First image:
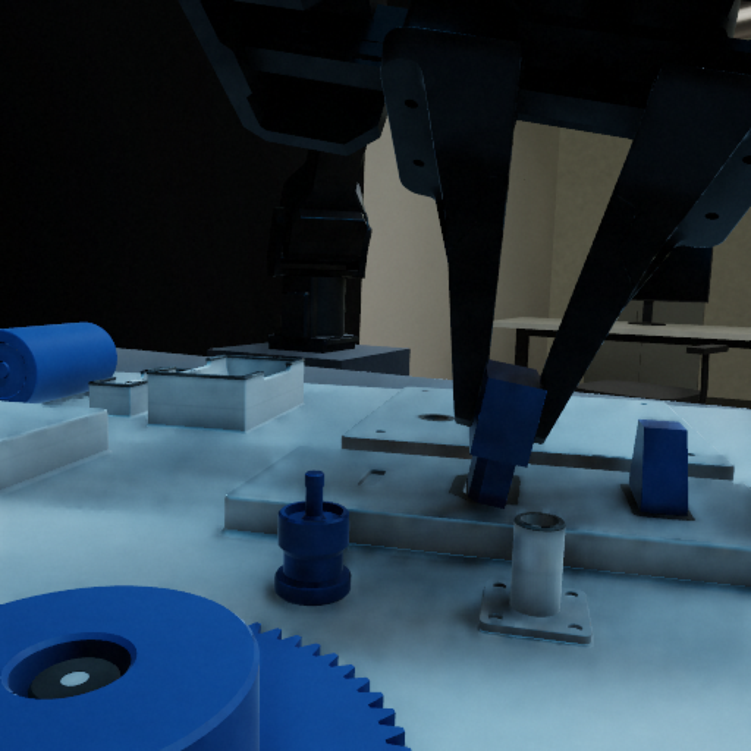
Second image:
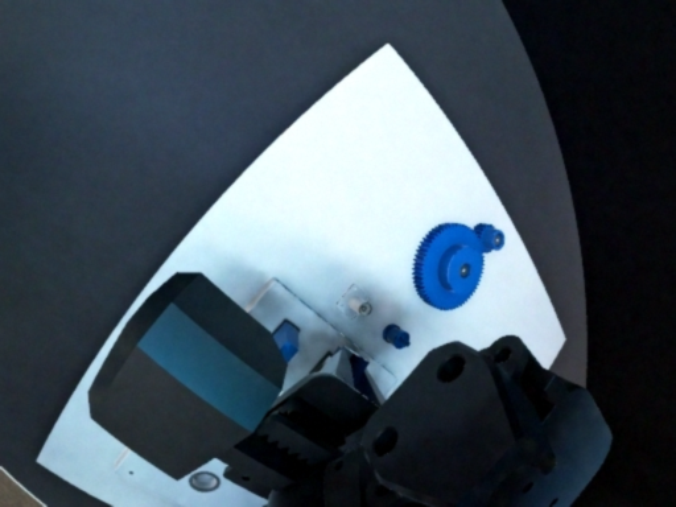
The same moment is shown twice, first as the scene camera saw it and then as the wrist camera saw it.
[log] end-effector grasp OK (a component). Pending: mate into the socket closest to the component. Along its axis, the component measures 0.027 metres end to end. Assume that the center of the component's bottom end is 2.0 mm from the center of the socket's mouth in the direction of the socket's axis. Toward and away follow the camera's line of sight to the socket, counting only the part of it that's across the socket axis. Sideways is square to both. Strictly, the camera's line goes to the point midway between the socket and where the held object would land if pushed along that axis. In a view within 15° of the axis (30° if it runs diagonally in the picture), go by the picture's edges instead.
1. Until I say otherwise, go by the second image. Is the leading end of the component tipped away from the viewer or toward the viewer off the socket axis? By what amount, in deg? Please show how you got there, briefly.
If it were straight, the component would be seen about 35° from end-on
It's seen about 24° from end-on
Its back end leans 35 - 24 = 11° toward the viewer, so its leading end points away from the viewer
Answer: Away, 11°
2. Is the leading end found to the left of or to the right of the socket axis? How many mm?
Right, 9.8 mm
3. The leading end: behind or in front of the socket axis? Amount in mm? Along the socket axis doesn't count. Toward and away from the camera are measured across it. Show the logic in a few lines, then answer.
The second image: leading end at x=336, y=359, socket at x=324, y=371
The first image: leading end at x=485, y=490, socket at x=485, y=486
Let g be the gap along the axis, d the offset away from the second image's camera, and s the offset to the right in the second image
s ≈ 9.8 mm
In the second image it looks -1.2 mm out along the axis: 0.58 g + 0.81 d - 0.03 s = -1.2
In the first image it looks -0.9 mm out along the axis: 0.96 g + 0.07 d - 0.27 s = -0.9
Solving: g = 2.0 mm, d = -2.6 mm
Answer: In front, 2.6 mm
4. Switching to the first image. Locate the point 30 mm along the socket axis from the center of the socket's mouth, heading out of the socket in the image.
x=492, y=358
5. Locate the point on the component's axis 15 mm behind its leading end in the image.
x=500, y=425
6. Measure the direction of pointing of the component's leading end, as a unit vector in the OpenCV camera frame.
[-0.19, 0.96, 0.22]
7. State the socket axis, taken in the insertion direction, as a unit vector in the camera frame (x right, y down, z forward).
[-0.03, 0.99, 0.13]
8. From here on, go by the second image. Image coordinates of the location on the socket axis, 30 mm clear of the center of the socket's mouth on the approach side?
x=344, y=395
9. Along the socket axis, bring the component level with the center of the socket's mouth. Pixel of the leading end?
x=335, y=358
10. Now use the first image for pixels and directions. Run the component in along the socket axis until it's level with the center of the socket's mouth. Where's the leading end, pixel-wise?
x=484, y=499
